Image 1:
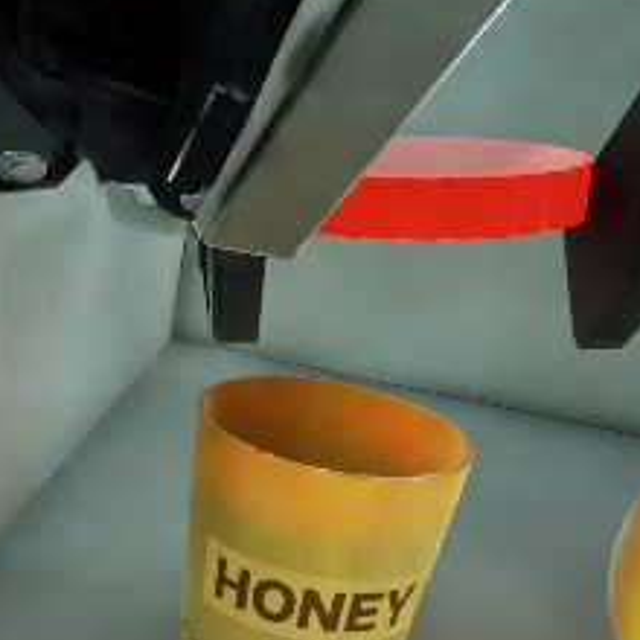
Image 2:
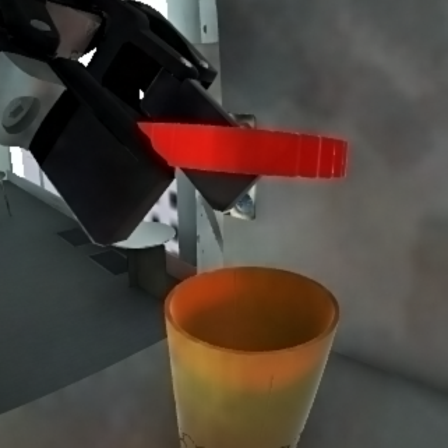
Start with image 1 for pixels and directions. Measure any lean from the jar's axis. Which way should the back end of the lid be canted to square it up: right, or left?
It should be canted right.

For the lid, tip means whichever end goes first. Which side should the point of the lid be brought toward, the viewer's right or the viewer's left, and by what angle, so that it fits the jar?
The viewer's left, 9.3°

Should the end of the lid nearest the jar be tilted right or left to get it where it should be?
left

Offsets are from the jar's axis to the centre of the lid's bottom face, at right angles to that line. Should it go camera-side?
No.

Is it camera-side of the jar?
Yes.

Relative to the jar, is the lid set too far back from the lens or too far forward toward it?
Too far forward toward the lens, 3.7 mm.

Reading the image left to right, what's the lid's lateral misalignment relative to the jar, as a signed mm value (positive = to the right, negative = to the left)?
+4.0 mm

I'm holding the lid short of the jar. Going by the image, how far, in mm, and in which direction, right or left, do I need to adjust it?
4.0 mm, left

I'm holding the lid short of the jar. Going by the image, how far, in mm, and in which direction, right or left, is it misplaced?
4.0 mm, right
